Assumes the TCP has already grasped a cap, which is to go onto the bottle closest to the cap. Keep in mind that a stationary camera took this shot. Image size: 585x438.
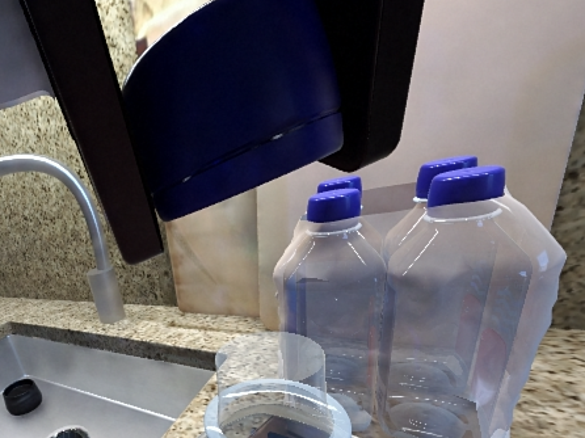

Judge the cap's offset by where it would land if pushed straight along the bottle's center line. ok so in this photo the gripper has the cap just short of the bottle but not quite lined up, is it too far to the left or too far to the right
too far to the left
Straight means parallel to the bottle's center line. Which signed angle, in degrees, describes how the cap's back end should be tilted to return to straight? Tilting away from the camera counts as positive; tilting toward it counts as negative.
-3.7°
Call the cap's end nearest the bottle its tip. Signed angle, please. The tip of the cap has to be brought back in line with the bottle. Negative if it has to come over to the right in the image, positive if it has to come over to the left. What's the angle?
11.1°
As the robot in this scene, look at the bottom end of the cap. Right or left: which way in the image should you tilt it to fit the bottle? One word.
left
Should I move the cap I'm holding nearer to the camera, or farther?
I should move it farther.
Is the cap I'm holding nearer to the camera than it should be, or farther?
It's nearer than it should be.
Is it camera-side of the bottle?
Yes.
